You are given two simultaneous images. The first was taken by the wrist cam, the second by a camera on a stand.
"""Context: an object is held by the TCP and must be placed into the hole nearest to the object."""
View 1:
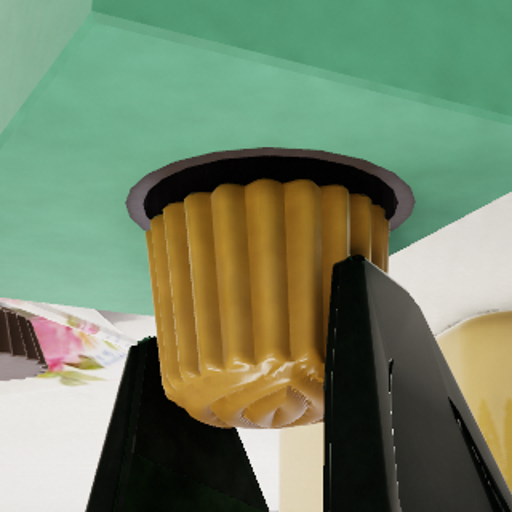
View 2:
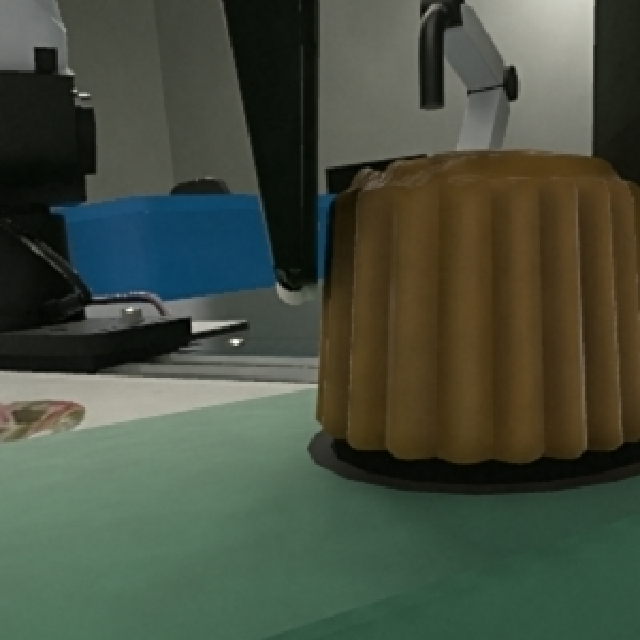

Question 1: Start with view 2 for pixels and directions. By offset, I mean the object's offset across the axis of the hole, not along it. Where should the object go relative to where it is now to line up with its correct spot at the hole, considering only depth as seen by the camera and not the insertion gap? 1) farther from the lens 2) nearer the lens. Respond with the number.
1
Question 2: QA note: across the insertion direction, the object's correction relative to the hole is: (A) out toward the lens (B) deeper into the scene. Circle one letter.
B
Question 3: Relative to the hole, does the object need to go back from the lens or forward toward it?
Back from the lens, 1.8 mm.
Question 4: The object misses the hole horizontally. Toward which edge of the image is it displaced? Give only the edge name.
left
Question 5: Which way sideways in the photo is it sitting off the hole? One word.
left
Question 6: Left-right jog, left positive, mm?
-1.2 mm
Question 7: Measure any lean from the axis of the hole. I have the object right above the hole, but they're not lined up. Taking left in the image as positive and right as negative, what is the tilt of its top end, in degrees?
-2.8°
